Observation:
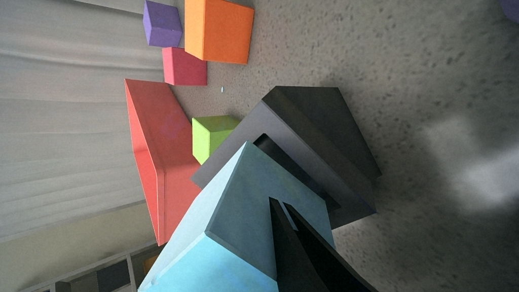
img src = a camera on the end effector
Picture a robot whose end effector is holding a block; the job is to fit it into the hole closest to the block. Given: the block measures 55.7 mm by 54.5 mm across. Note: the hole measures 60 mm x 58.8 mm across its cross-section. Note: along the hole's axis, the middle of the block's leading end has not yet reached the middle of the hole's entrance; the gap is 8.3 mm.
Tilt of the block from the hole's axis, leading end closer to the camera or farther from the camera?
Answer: Farther
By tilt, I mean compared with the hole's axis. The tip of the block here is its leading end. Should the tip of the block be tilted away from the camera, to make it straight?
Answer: No
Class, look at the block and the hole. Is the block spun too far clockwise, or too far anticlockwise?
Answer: anticlockwise
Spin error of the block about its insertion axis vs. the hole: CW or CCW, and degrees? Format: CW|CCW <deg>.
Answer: CCW 2
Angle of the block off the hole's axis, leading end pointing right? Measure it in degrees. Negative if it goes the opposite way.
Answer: -9
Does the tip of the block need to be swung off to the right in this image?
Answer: Yes.
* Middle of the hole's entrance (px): (269, 193)
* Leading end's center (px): (257, 199)
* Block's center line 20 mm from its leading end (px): (251, 226)
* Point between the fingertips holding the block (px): (241, 222)
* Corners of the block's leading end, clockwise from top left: (248, 138), (326, 200), (263, 245), (195, 197)
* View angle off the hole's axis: 46°
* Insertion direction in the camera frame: [0.32, -0.48, 0.81]
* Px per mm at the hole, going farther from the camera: 1.1
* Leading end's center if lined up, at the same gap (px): (265, 203)
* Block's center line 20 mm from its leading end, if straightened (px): (244, 226)
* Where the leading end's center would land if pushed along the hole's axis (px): (261, 190)
